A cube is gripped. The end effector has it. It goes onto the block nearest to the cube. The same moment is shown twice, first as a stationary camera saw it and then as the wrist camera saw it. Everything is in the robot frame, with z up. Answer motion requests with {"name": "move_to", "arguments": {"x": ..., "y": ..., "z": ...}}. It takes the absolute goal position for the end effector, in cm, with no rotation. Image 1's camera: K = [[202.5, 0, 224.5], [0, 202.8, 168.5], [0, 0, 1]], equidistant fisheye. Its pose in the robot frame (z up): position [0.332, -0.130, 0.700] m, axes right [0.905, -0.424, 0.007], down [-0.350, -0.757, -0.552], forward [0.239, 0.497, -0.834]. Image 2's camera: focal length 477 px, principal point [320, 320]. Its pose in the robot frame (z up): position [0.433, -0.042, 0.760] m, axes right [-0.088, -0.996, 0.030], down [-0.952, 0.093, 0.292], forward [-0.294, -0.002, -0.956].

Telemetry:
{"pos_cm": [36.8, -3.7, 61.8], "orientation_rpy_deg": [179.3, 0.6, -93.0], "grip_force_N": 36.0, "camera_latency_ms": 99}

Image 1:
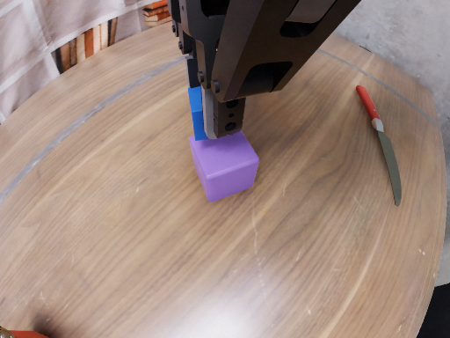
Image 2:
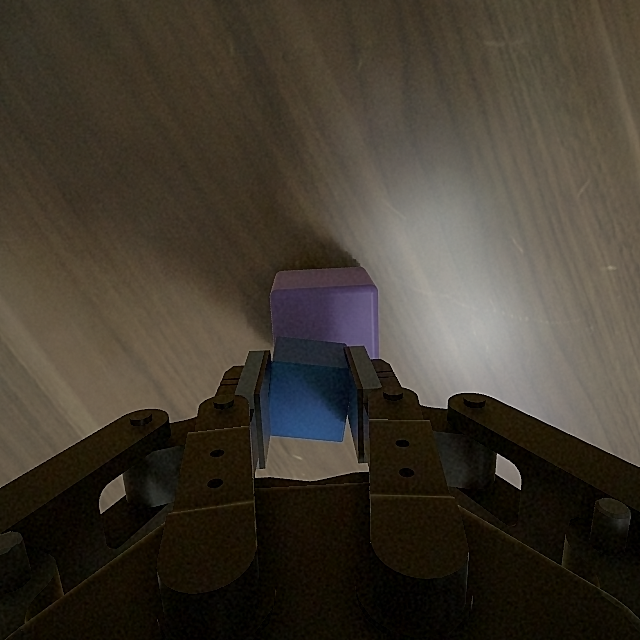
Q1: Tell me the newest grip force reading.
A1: 36.0 N
